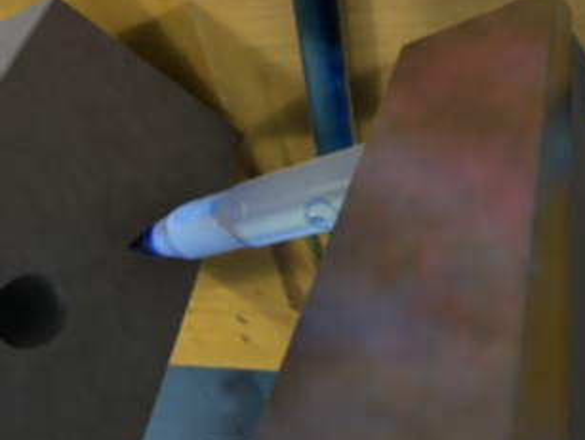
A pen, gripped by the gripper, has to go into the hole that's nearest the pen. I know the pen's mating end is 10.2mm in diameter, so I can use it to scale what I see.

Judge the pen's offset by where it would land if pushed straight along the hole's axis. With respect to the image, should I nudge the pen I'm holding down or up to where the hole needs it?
down

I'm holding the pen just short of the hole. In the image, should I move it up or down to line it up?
down

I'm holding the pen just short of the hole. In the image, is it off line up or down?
up

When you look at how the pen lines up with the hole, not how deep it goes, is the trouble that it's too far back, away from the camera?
Yes

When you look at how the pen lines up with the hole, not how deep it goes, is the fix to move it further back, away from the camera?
No

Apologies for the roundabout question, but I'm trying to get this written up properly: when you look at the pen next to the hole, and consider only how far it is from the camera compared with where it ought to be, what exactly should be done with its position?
Move it closer to the camera
